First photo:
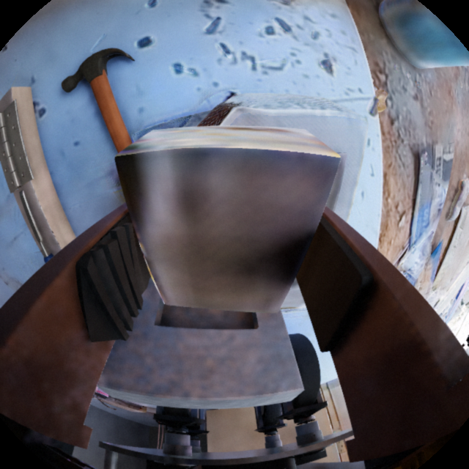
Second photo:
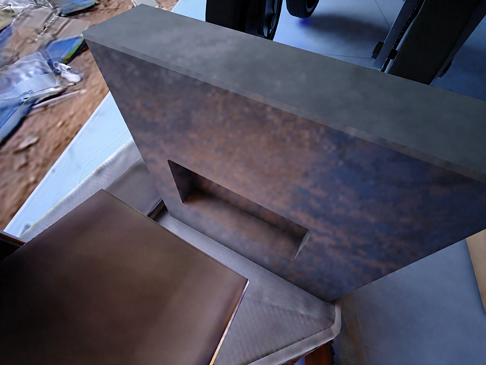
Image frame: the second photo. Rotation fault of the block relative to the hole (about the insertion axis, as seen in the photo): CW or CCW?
CW

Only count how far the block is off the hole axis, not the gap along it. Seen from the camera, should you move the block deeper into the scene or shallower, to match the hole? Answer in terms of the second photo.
Deeper

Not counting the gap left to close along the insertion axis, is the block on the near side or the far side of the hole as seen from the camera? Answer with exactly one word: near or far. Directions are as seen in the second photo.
near

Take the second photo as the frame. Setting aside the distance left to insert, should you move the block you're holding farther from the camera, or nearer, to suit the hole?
Farther

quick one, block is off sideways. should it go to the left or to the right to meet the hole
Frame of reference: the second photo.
to the right

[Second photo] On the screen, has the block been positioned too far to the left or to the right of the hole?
It has been positioned too far to the left.

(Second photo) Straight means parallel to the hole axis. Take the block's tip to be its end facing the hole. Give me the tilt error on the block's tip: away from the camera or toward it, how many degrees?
Away from the camera, 11°
